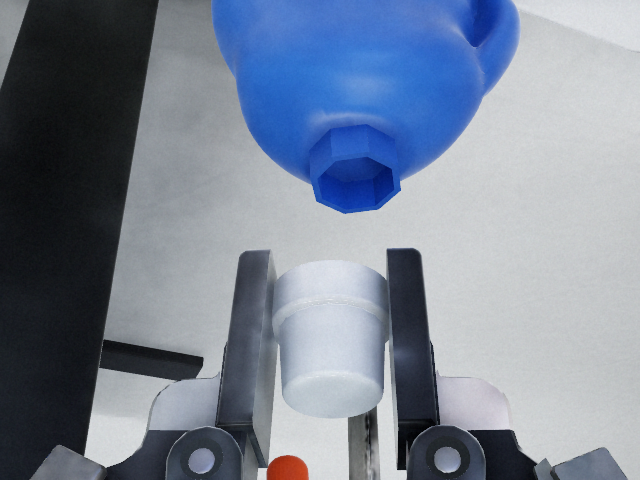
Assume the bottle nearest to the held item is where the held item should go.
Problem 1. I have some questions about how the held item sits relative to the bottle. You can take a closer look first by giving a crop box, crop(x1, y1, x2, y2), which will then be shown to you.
crop(150, 40, 520, 410)
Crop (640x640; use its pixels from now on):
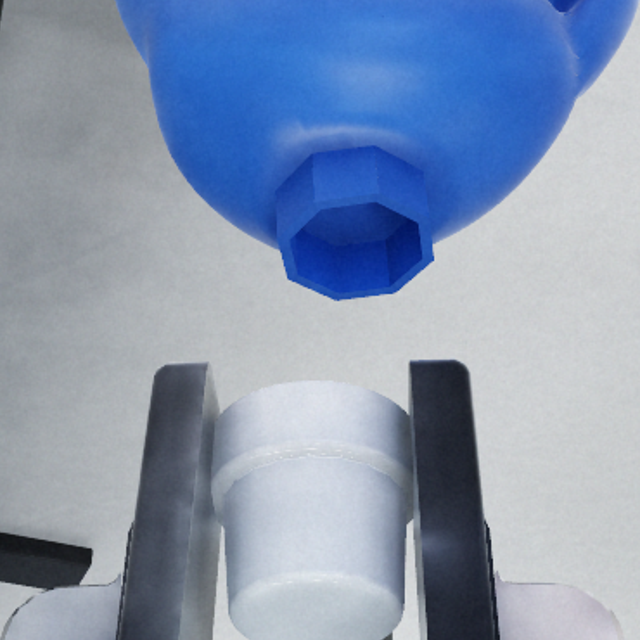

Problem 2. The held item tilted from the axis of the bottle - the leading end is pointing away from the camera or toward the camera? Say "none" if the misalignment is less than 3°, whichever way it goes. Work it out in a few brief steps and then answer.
If it were straight, the held item would be seen about 56° from end-on
It's seen about 56° from end-on
Its back end leans 56 - 56 = 0°
=> none

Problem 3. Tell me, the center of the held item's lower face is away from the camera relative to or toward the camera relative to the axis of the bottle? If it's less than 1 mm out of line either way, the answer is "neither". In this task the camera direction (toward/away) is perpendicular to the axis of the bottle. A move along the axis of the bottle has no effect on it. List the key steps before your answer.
Leading end at [313, 439], bottle at [356, 250]
Gap along the axis ≈ 20.1 mm
Pushed straight on, it lands at [308, 310]
Its miss has a component of 57.2 px away from the camera
Scale that way ≈ 5.16 px/mm
Offset = 57.2 / 5.16 = 11.1 mm
=> Away

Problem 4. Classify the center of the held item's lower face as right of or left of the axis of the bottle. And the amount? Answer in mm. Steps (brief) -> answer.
Leading end at [313, 439], bottle at [356, 250]
Gap along the axis ≈ 20.1 mm
Pushed straight on, it lands at [308, 310]
Its miss has a component of 50.2 px left
Scale that way ≈ 7.96 px/mm
Offset = 50.2 / 7.96 = 6.3 mm
=> Left, 6.3 mm

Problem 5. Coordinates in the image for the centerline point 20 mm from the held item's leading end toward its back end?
[317, 589]

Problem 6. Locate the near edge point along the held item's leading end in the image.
[308, 377]

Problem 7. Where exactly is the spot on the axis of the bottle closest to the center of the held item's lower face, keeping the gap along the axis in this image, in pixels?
[365, 382]

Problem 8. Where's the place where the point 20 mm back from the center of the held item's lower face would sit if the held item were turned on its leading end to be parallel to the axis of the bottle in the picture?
[319, 590]
